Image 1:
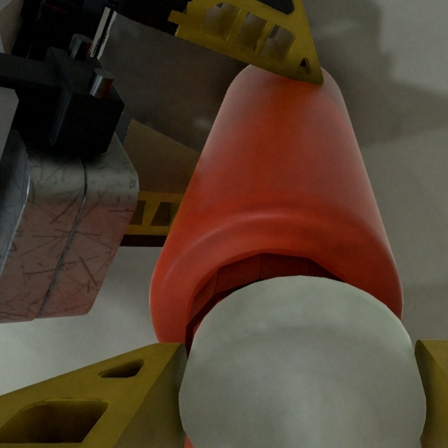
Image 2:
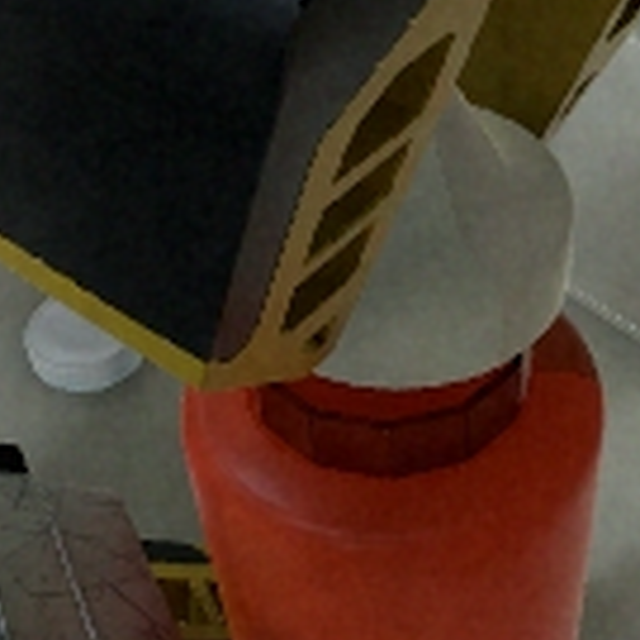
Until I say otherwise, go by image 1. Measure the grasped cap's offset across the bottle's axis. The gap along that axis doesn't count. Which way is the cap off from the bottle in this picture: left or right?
right
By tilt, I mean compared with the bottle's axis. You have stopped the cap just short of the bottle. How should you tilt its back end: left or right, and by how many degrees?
Right, 2°
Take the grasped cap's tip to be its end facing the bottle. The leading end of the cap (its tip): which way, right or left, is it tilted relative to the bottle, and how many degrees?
Right, 2°
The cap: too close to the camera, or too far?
Too close
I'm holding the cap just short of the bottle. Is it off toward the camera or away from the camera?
It's off toward the camera.
